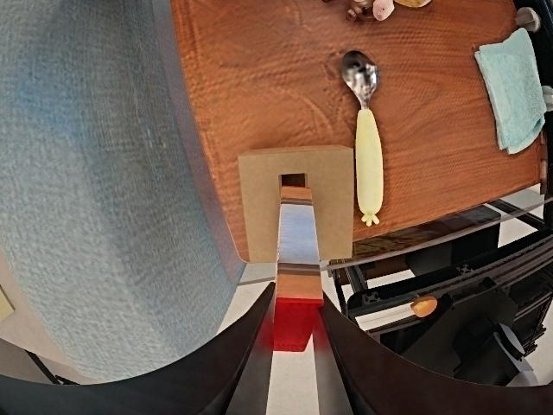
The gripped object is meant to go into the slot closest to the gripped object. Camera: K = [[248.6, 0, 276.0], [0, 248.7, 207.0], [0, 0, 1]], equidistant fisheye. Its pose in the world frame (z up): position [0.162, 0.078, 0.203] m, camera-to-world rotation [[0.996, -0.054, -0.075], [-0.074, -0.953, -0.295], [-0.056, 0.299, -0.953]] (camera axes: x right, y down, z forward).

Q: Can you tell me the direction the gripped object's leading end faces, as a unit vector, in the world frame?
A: [0.01, 0.32, -0.95]
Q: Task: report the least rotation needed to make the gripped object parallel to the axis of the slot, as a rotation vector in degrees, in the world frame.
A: [-19, 1, 0]
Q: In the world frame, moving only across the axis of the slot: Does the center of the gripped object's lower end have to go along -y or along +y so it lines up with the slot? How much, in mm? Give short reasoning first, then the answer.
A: Move right ≈ 1.7 mm, along [1.00, -0.02, 0.00]
Move to the far side ≈ -1.6 mm, along [-0.02, -1.00, 0.00]
y: 1.7 × -0.02 + -1.6 × -1.0 = 1.6 mm
So: +y, 1.6 mm
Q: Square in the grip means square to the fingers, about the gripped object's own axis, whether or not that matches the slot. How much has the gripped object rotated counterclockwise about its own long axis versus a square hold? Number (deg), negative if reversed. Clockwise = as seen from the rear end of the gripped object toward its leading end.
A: -6
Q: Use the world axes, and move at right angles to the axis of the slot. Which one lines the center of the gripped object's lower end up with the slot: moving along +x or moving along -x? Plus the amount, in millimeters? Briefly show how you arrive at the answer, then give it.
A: Move right ≈ 1.7 mm, along [1.00, -0.02, 0.00]
Move to the far side ≈ -1.6 mm, along [-0.02, -1.00, 0.00]
x: 1.7 × 1.0 + -1.6 × -0.02 = 1.7 mm
So: +x, 1.7 mm
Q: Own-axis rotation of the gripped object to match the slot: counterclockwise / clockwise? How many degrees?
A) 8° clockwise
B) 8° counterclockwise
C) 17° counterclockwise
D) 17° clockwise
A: B
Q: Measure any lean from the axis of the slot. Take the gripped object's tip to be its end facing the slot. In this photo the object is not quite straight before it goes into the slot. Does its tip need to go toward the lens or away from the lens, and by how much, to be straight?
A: Away from the lens, 19°
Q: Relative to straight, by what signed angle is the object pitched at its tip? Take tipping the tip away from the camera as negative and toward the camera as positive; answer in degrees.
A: +19°
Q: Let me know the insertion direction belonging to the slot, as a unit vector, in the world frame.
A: [0.00, 0.00, -1.00]
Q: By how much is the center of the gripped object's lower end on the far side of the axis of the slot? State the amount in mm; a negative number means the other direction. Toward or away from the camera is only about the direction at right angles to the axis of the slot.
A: 1.6
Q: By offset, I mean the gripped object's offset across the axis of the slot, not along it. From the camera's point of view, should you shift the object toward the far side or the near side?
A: The near side
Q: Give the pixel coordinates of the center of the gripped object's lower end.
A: (292, 218)
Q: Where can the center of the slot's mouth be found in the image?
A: (294, 211)
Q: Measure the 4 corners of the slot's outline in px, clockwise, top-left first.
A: (278, 174), (307, 172), (310, 244), (283, 246)
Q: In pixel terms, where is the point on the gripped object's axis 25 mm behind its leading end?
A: (292, 247)
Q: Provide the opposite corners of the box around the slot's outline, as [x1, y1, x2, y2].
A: [278, 172, 310, 246]
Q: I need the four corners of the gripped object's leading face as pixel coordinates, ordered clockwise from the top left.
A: (281, 184), (310, 186), (301, 246), (277, 245)
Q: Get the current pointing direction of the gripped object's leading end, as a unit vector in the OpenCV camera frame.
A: [0.04, -0.59, 0.81]
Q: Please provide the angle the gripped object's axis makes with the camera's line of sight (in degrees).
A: 39°
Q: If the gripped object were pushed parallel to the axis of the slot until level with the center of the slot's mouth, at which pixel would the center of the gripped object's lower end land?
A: (292, 213)
